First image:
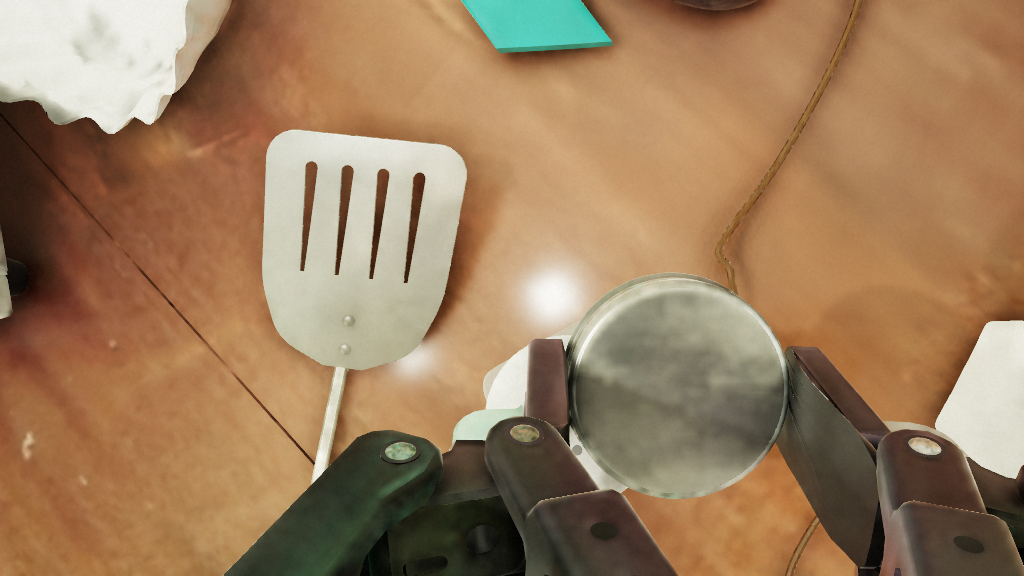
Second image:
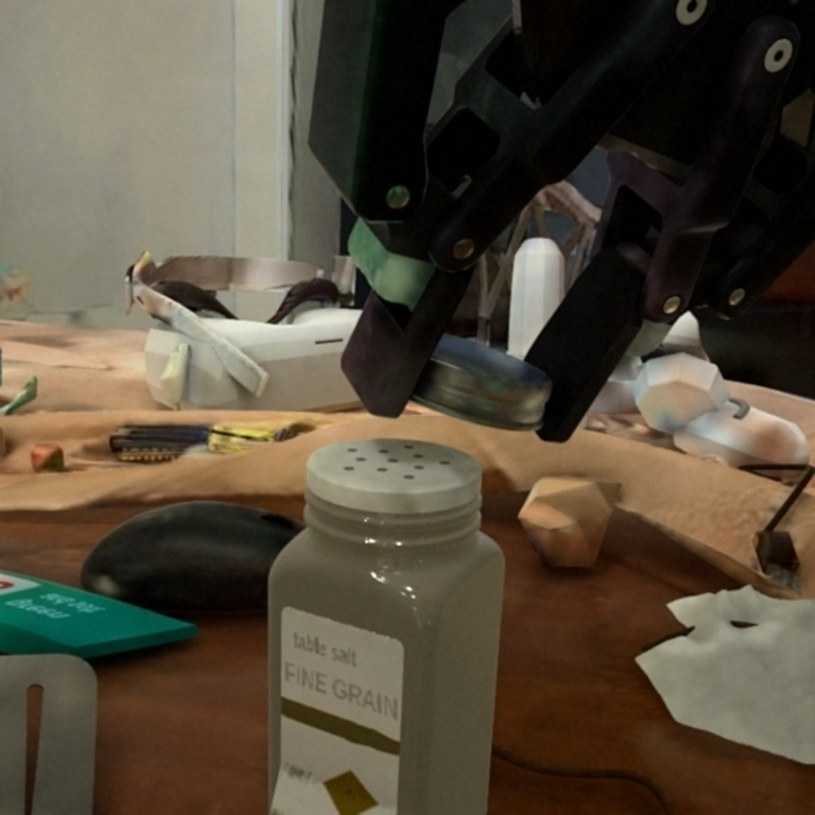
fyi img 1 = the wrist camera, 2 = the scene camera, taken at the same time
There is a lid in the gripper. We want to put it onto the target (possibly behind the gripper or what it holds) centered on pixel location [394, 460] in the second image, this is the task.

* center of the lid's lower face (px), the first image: (668, 380)
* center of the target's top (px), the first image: (567, 422)
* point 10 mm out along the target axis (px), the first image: (559, 426)
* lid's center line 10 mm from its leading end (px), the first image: (678, 390)
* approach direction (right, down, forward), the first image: [0.23, 0.06, 0.97]
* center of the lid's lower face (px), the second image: (454, 396)
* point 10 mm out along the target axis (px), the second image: (396, 417)
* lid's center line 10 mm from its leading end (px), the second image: (467, 358)
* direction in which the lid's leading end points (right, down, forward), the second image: [-0.30, 0.93, 0.23]
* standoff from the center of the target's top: 0.0102 m
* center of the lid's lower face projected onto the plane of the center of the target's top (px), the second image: (451, 437)
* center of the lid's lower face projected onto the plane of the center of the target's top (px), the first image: (670, 378)
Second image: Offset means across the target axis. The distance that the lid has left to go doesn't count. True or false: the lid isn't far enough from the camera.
False
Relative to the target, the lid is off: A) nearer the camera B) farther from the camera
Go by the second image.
B
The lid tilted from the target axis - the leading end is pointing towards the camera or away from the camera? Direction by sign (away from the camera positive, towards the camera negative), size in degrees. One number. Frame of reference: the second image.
-1
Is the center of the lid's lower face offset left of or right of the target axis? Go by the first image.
right
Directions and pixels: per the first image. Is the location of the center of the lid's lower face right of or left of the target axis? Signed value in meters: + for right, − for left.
0.0230
